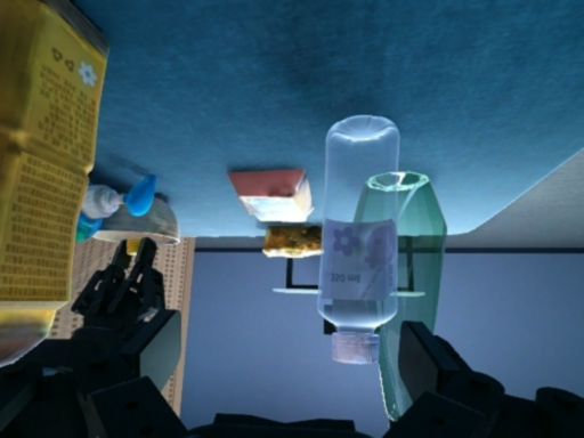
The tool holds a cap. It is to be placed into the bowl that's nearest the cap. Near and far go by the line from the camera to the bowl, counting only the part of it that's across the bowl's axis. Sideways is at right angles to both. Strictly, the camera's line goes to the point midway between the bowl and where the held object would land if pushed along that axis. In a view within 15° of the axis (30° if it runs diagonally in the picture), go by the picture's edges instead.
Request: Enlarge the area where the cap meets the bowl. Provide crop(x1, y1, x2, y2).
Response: crop(20, 180, 220, 380)
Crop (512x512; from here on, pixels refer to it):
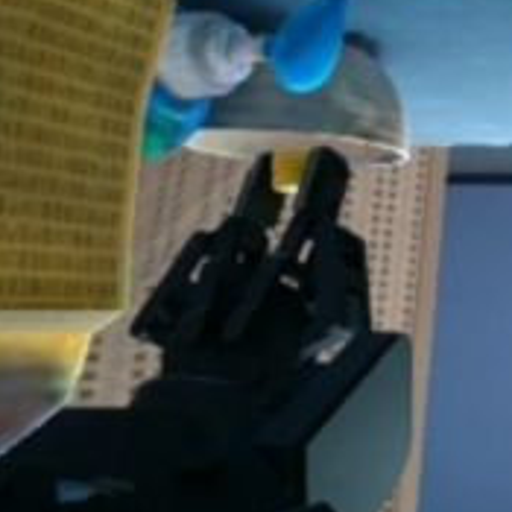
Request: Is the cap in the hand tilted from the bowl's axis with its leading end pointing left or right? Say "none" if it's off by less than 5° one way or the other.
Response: none
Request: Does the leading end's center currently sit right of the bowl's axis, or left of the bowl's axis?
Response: Right
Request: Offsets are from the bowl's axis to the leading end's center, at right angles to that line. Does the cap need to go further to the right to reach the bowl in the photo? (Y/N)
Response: N
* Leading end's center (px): [305, 155]
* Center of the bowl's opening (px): [294, 150]
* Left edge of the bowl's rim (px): [174, 139]
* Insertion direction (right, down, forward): [0.03, -0.98, 0.22]
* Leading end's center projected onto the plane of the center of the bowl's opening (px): [306, 152]
